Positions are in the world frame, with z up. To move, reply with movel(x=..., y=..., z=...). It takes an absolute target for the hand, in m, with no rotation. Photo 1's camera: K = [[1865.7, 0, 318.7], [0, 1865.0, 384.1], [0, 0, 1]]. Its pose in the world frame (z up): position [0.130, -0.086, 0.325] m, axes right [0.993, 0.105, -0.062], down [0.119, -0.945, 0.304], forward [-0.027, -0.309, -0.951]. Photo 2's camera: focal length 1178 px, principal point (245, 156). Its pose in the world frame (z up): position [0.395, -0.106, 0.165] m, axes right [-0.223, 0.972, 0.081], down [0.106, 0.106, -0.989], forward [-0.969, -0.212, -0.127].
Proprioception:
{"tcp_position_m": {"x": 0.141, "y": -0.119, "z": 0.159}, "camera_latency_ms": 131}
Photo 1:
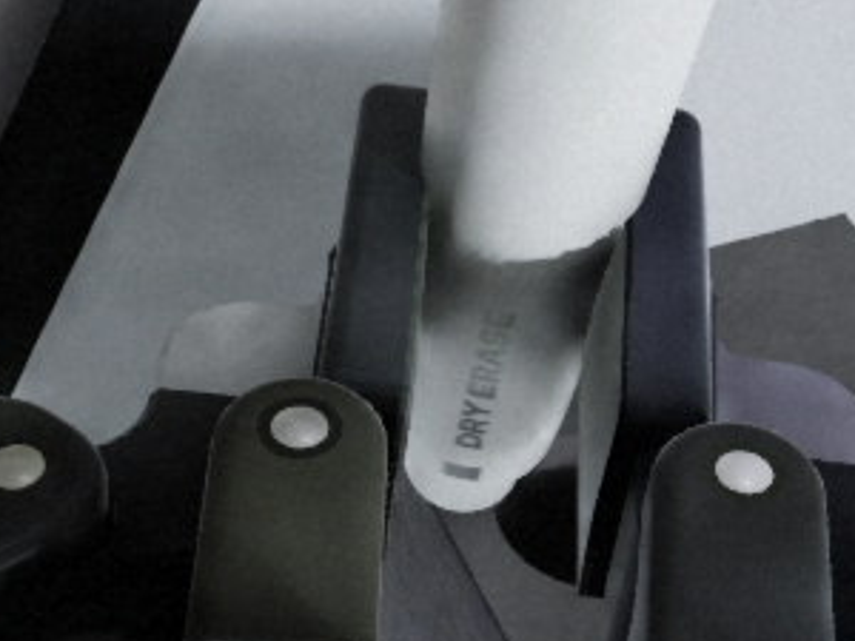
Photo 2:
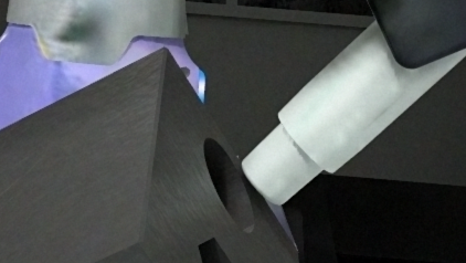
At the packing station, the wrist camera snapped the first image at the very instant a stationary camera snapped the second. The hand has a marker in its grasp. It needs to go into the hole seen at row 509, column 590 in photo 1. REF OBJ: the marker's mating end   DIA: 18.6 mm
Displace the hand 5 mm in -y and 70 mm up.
movel(x=0.141, y=-0.124, z=0.229)
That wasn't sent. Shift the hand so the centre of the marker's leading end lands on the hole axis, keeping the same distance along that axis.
movel(x=0.156, y=-0.121, z=0.162)
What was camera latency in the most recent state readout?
131 ms
